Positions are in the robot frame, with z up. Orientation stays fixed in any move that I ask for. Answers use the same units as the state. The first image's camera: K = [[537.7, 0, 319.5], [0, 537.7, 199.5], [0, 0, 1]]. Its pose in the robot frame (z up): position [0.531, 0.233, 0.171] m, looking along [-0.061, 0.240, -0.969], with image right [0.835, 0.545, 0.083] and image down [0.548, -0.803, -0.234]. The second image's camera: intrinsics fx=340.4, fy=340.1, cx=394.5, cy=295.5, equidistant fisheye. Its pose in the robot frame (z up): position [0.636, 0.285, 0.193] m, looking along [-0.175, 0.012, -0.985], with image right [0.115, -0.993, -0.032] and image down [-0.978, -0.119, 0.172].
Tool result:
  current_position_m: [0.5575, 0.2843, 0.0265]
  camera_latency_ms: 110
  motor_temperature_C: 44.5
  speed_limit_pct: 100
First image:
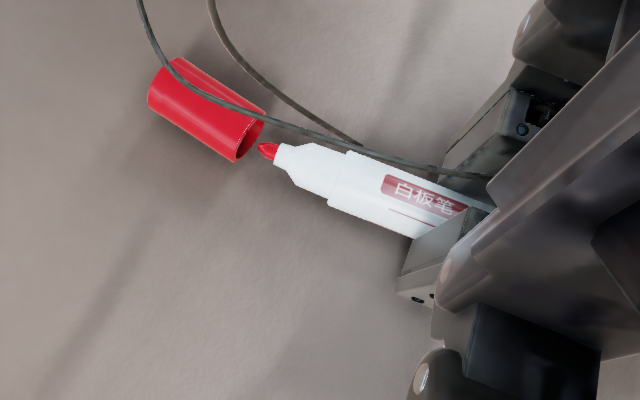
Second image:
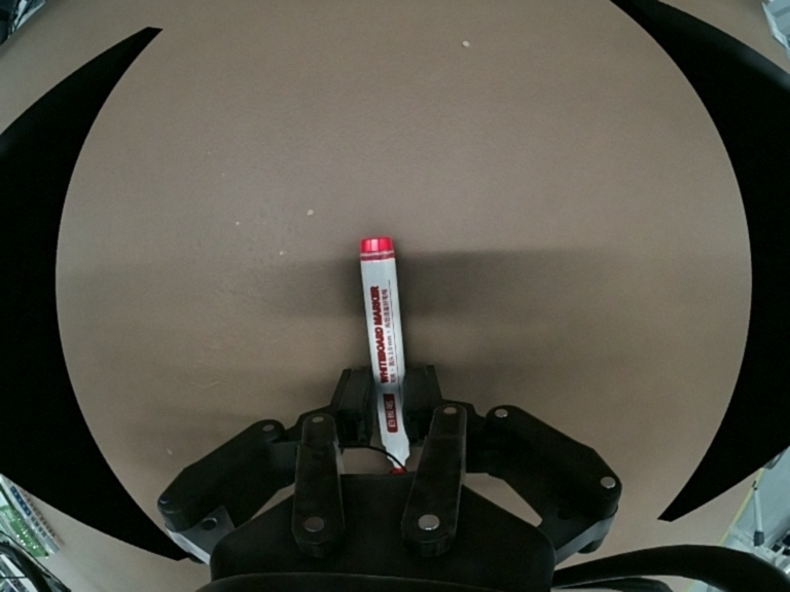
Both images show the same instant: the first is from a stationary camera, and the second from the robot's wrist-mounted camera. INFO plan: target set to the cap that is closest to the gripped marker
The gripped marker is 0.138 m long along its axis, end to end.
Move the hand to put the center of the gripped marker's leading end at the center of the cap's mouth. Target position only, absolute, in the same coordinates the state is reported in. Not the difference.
[0.5548, 0.2845, 0.0283]
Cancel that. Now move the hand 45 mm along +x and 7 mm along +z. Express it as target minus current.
[0.0450, 0.0000, 0.0070]
